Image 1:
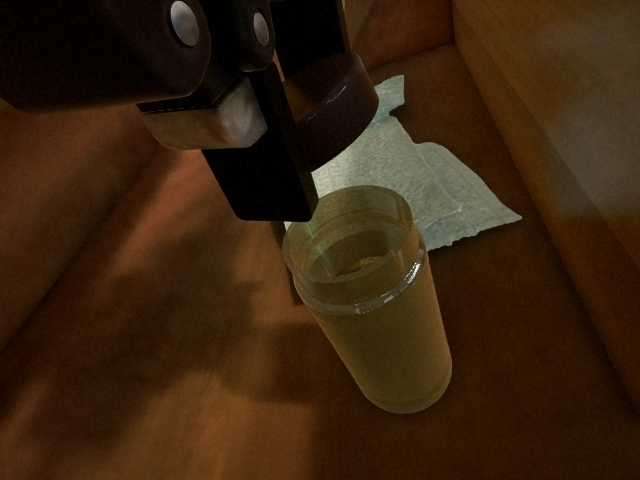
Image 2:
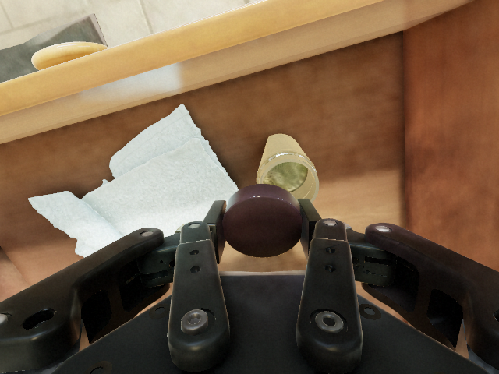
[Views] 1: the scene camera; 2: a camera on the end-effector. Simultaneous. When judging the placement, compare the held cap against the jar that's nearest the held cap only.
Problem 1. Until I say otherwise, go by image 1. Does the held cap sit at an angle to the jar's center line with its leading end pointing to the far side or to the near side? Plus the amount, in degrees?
5 degrees to the near side

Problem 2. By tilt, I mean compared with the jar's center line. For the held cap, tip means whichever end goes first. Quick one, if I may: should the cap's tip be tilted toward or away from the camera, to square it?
Away

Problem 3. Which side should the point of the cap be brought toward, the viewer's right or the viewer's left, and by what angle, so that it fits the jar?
The viewer's left, 10°

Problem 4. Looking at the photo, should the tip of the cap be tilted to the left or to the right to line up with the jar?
To the left.

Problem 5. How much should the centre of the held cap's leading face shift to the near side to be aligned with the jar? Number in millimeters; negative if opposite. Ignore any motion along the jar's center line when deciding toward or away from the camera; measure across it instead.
19.5
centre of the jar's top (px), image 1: (343, 228)
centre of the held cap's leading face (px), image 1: (308, 136)
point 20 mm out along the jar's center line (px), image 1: (320, 171)
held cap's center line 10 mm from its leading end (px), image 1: (290, 106)
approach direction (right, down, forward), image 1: [0.33, 0.68, 0.65]
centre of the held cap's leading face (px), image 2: (262, 215)
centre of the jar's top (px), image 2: (288, 187)
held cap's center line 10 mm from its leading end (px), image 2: (262, 227)
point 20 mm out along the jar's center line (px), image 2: (292, 200)
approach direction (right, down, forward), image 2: [0.05, -0.36, 0.93]
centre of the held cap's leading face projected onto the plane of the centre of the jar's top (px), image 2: (262, 201)
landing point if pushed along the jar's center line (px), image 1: (330, 191)
